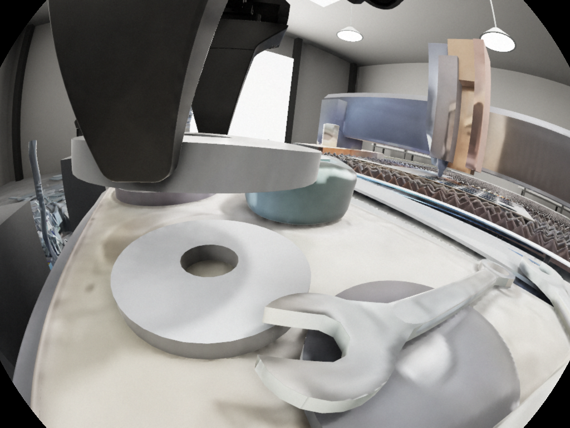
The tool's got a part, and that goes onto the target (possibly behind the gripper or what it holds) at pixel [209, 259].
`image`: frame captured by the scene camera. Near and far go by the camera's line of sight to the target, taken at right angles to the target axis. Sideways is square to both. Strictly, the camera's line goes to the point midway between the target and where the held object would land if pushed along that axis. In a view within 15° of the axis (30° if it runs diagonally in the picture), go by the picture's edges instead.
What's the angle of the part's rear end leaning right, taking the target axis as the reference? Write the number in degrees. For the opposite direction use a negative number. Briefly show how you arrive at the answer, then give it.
Bottom at (195, 159)
10 mm back along its center line: (198, 127)
If it were straight, that would be at (196, 127)
The difference has a component of 1.7 px right
At about 3.24 px/mm, that's 1.7 / 3.24 = 0.5 mm
Its rear end leans asin(0.5 / 10) = 3° that way, so its bottom points left
So: +3

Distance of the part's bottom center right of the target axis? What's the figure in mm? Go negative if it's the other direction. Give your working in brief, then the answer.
Bottom at (195, 159), target at (209, 259)
Gap along the axis ≈ 35.6 mm
Pushed straight on, it lands at (199, 259)
Its miss has a component of 10.2 px left
Scale that way ≈ 2.68 px/mm
Offset = 10.2 / 2.68 = 3.8 mm
So: -3.8
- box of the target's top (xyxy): [111, 219, 311, 342]
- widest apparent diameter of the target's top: 200 px
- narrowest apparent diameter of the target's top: 123 px
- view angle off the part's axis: 82 degrees
